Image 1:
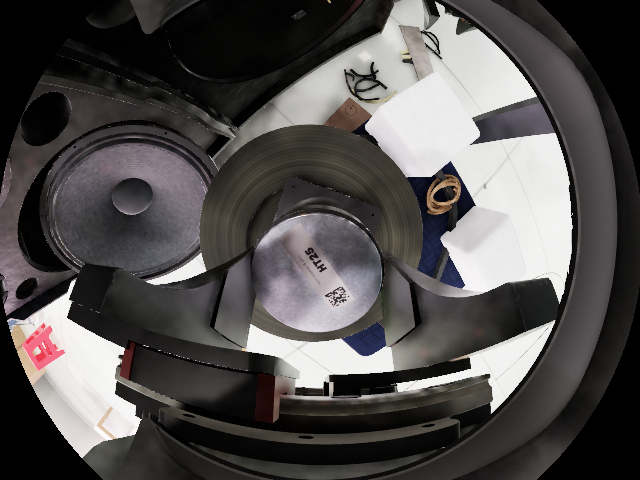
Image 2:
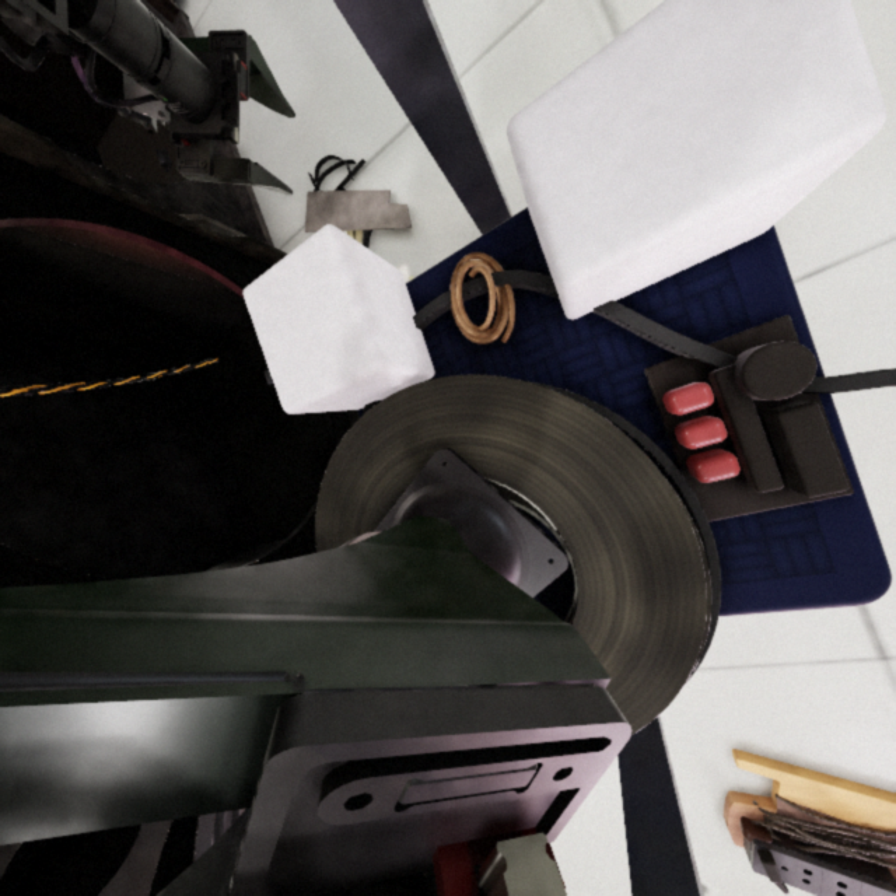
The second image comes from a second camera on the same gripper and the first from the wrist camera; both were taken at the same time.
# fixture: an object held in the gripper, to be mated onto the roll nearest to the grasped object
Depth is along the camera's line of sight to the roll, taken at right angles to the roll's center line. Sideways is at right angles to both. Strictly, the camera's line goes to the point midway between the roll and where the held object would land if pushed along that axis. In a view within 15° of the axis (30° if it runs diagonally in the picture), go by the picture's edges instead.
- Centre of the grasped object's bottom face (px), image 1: (320, 238)
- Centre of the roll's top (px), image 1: (307, 248)
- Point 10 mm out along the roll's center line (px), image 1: (306, 251)
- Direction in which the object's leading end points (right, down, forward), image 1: [0.03, -0.28, 0.96]
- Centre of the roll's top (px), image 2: (466, 575)
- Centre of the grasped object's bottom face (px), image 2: (456, 550)
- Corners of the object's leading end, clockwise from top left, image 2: (444, 442), (574, 559), (467, 649), (365, 543)
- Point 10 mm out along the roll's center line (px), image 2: (461, 584)
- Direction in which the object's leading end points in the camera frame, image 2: [0.36, -0.17, 0.92]
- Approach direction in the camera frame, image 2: [0.38, -0.15, 0.91]
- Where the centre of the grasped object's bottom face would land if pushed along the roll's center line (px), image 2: (457, 549)
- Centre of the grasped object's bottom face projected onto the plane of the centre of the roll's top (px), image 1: (320, 237)

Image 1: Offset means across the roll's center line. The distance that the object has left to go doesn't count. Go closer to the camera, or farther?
Farther.

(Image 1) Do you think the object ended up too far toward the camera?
Yes

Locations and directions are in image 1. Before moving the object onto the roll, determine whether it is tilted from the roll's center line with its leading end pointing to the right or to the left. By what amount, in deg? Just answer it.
0°

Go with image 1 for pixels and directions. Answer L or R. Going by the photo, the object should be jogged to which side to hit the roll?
L

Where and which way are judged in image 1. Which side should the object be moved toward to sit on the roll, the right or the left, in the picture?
left
